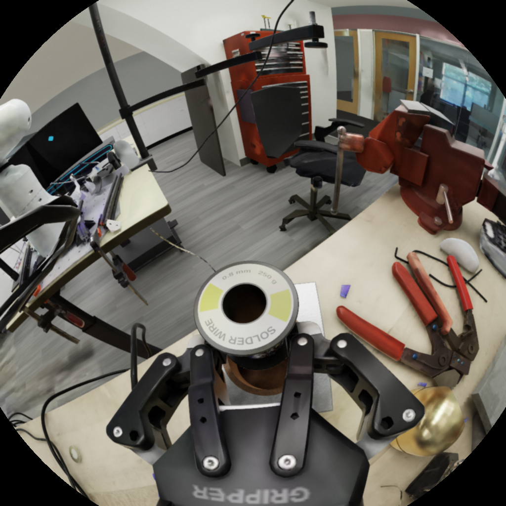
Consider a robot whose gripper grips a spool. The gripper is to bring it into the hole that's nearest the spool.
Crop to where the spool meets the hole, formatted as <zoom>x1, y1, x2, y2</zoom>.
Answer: <zoom>160, 220, 370, 430</zoom>
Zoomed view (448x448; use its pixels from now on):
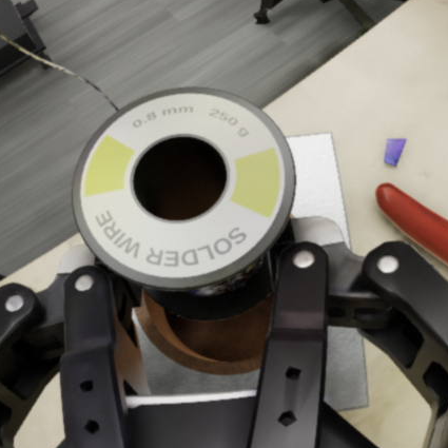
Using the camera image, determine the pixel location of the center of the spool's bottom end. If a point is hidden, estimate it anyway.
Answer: (209, 244)
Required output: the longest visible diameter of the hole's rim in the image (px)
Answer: 168 px
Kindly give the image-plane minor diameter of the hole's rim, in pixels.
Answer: 156 px
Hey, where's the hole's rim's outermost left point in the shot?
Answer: (143, 281)
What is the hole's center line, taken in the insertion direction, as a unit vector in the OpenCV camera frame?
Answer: [0.15, 0.62, 0.77]
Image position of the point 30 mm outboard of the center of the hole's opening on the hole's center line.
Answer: (216, 261)
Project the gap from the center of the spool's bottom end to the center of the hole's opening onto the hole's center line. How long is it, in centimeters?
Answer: Can't tell exactly from nearly end-on: about 0.00 to 0.60 cm. A look from the side would help.
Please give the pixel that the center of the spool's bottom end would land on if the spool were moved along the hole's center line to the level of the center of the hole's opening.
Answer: (210, 246)
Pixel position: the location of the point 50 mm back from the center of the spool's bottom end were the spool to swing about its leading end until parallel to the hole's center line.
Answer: (184, 190)
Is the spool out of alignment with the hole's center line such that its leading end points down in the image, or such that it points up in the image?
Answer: down
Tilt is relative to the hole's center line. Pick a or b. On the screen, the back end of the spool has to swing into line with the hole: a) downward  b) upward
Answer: a
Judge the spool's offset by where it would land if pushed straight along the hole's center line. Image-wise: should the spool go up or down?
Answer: Down
